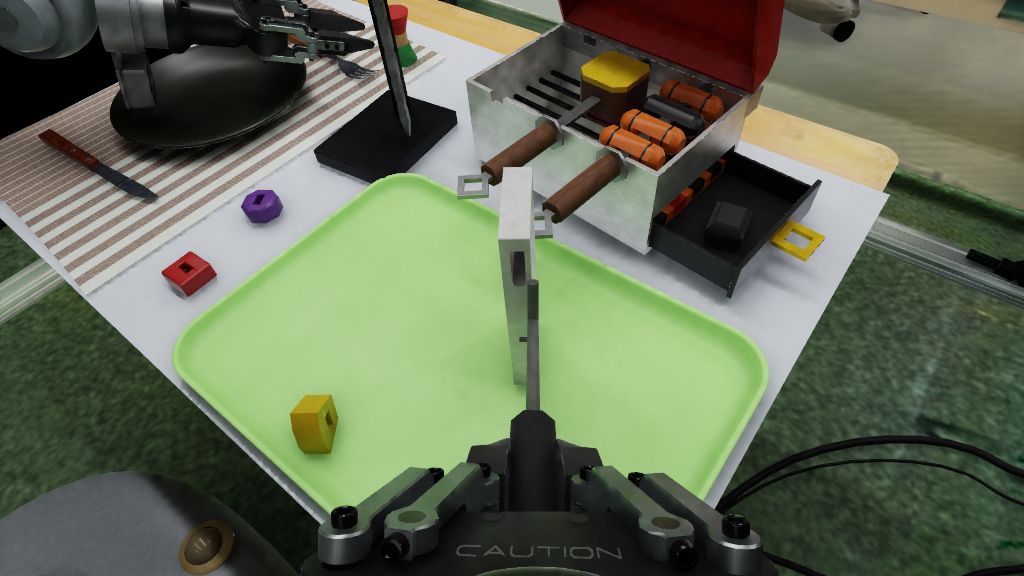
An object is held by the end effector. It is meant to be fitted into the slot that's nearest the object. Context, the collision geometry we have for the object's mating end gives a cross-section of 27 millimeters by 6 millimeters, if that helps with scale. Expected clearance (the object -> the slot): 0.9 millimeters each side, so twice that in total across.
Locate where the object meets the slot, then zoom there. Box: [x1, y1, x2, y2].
[350, 170, 700, 520]
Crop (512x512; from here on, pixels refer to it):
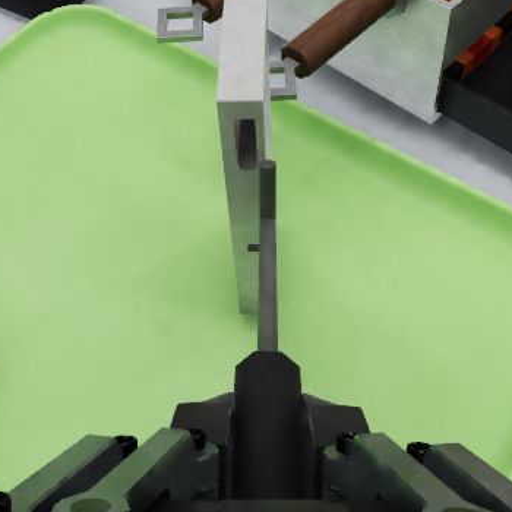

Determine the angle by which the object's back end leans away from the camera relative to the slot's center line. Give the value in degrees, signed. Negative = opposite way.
-25

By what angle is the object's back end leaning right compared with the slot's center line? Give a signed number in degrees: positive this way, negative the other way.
0

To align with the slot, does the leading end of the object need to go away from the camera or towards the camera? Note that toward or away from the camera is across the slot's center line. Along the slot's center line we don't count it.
towards

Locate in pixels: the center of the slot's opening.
(246, 145)

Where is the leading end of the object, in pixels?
(267, 192)

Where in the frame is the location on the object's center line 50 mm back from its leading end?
(267, 265)

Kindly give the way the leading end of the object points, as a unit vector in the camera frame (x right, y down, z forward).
[0.03, -0.44, 0.90]

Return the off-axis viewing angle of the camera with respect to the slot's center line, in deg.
49 deg

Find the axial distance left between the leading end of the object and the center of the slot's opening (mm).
14.3 mm

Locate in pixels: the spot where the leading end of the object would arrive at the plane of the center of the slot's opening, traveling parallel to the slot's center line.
(268, 162)

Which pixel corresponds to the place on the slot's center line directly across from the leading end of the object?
(244, 175)

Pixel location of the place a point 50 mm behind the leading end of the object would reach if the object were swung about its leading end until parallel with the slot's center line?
(264, 311)
